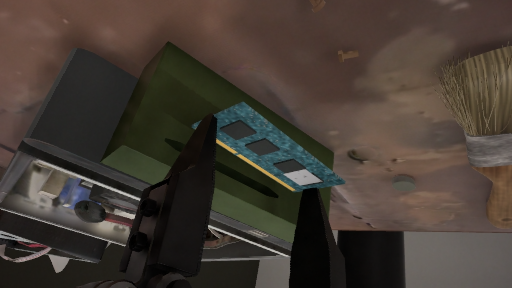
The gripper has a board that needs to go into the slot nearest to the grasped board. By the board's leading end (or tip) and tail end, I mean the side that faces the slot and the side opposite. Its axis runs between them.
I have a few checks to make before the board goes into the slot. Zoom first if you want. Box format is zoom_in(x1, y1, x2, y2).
zoom_in(90, 8, 370, 288)
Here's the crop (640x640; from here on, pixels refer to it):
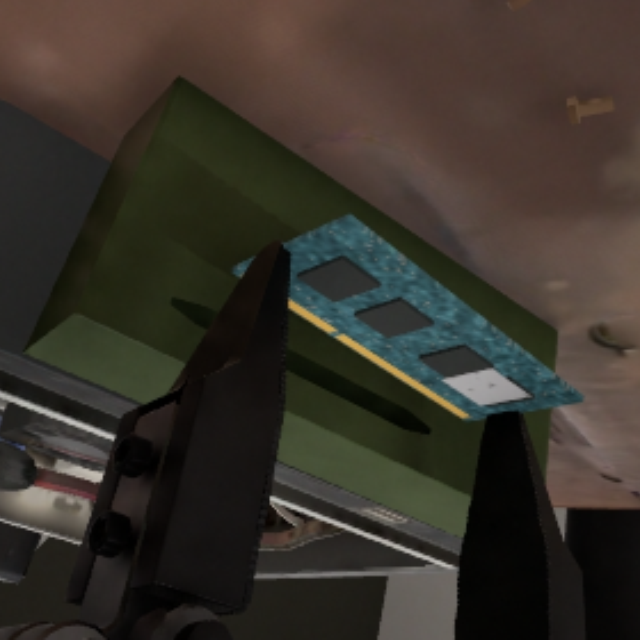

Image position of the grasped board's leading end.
(363, 353)

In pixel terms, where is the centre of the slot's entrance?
(314, 373)

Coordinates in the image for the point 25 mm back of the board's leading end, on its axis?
(461, 327)

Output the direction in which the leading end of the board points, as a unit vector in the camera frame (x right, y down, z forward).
[-0.72, 0.23, 0.66]

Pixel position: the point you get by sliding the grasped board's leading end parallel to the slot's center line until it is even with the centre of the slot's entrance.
(320, 369)

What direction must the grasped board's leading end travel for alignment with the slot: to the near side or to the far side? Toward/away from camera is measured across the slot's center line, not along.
Near side

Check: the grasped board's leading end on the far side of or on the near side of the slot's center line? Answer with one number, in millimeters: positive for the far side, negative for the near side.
+2.0

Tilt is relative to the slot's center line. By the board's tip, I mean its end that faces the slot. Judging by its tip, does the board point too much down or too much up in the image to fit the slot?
up

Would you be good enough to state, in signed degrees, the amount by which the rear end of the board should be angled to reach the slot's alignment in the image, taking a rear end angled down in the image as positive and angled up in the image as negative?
-3.6°

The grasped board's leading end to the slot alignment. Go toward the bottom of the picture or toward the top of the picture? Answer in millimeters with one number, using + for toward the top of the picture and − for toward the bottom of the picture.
-0.3

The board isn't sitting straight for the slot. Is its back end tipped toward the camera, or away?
Away
